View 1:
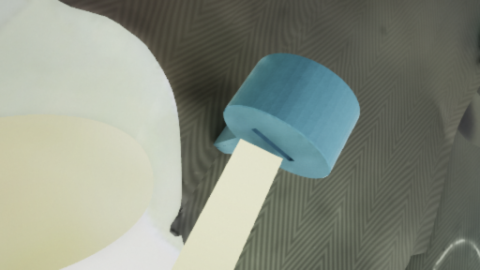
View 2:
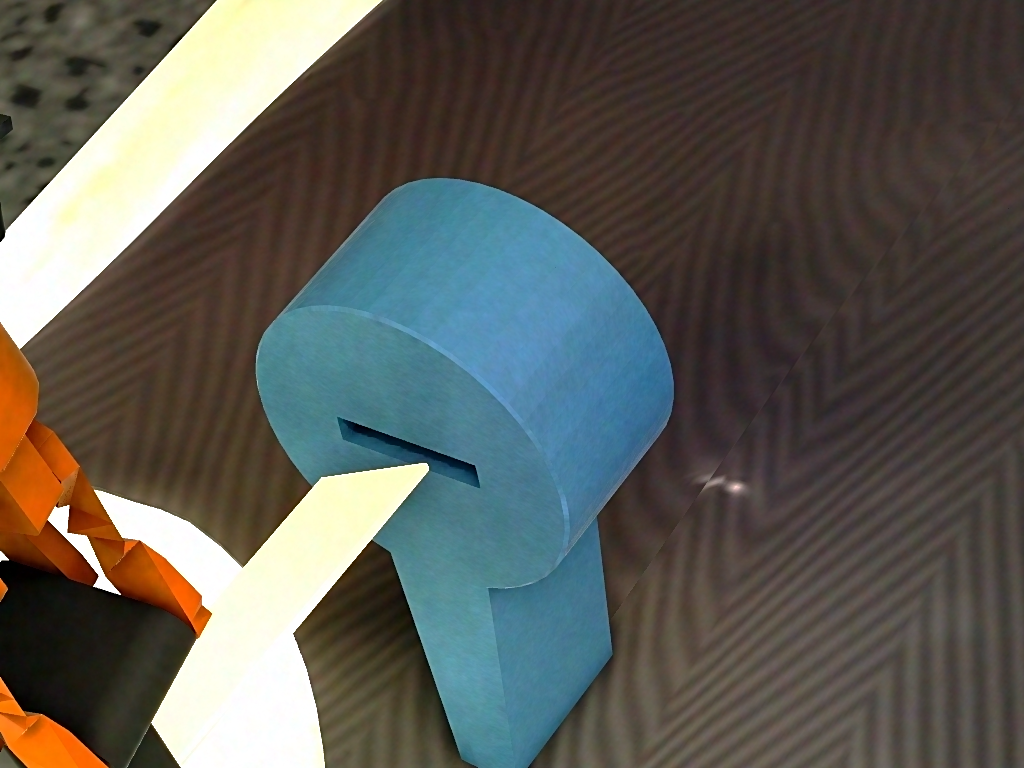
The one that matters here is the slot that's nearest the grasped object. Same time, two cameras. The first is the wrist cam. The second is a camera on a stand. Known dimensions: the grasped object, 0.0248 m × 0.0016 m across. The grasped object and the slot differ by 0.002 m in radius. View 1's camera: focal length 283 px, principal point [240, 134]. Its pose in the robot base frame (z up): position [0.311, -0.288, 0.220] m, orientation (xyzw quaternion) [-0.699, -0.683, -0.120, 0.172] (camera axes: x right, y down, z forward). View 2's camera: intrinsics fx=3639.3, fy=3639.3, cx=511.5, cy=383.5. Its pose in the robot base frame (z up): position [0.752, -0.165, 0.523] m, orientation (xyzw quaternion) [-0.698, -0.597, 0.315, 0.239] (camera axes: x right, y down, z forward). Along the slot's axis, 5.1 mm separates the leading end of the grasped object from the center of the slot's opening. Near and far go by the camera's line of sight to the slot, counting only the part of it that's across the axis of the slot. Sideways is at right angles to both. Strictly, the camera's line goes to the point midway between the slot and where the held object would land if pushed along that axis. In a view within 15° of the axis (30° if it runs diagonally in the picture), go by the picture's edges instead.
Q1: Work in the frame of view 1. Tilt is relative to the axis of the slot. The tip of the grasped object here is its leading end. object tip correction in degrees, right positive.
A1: 6
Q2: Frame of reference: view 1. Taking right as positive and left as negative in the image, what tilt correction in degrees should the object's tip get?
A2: 6°
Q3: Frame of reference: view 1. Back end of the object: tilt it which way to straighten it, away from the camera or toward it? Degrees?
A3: Away from the camera, 4°
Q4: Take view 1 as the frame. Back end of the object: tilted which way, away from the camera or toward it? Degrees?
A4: Toward the camera, 4°
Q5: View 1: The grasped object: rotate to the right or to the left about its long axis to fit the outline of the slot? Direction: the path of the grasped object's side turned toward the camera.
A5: Right
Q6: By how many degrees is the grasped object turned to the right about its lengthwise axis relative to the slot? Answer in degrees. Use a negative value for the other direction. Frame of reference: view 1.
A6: -26
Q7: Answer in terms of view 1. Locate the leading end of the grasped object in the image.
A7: [261, 148]
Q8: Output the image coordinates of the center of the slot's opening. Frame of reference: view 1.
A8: [272, 145]
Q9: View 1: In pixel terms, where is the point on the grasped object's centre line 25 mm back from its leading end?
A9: [240, 190]
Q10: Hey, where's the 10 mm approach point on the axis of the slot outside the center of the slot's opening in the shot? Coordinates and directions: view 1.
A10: [263, 160]
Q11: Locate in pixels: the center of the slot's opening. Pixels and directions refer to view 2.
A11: [408, 452]
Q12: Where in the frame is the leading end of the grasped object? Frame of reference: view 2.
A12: [375, 472]
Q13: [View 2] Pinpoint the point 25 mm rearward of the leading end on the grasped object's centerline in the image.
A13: [298, 563]
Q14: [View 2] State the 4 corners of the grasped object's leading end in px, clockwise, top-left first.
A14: [322, 476], [425, 461], [430, 469], [326, 483]
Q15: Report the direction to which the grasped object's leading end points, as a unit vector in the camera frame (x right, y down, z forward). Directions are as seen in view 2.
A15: [0.49, -0.59, 0.65]
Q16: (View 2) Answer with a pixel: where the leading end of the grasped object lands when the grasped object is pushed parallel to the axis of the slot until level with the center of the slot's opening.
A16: [391, 453]
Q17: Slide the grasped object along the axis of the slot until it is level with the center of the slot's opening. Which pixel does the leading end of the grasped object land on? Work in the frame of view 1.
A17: [266, 141]
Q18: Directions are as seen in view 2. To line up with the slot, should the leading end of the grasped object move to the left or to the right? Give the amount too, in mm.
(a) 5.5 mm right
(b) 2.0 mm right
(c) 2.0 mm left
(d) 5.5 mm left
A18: b
